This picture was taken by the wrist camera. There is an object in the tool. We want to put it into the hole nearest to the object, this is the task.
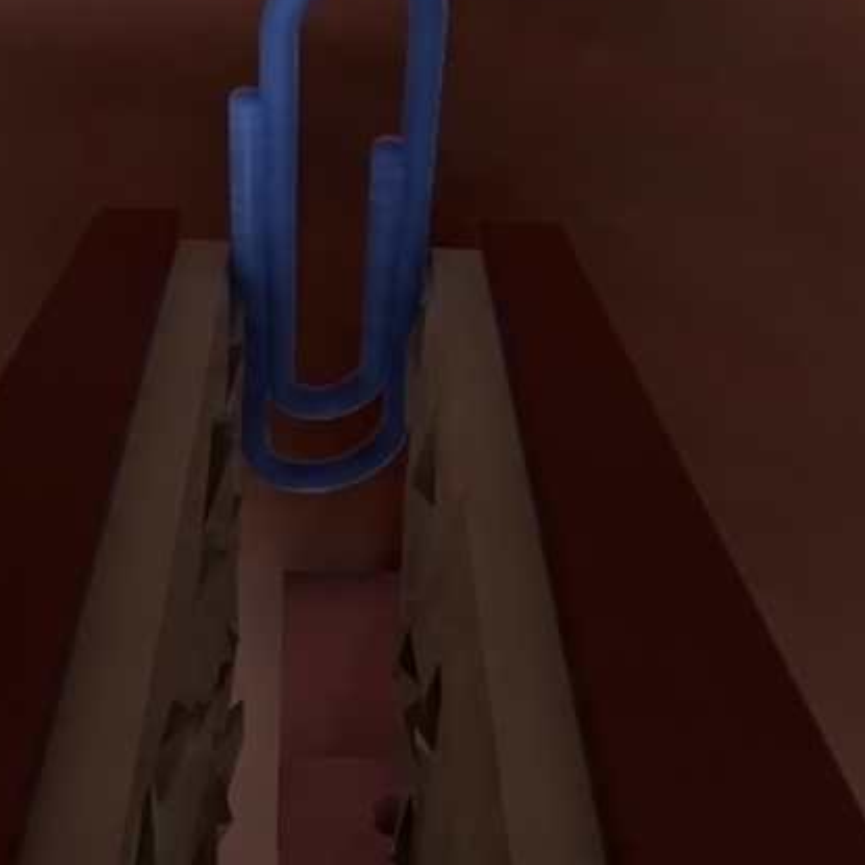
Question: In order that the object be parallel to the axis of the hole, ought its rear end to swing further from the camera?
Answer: no
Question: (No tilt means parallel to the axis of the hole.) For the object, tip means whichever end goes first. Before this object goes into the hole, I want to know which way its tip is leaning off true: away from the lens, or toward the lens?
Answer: Toward the lens
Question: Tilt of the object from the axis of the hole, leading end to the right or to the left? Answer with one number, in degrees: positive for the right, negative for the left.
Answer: 1
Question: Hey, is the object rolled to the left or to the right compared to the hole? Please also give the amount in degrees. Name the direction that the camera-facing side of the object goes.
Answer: 13° right
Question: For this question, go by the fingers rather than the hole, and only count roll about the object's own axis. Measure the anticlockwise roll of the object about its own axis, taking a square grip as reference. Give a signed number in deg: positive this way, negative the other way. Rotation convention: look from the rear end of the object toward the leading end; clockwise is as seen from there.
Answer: 14
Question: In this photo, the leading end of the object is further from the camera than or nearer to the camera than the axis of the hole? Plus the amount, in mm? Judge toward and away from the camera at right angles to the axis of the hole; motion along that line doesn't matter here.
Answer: 0.6 mm further
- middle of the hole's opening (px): (448, 815)
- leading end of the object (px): (323, 485)
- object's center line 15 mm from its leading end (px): (331, 235)
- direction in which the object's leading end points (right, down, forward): [-0.06, 0.73, 0.68]
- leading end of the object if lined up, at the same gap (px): (508, 521)
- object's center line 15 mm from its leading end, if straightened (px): (337, 255)
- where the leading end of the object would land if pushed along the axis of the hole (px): (305, 786)
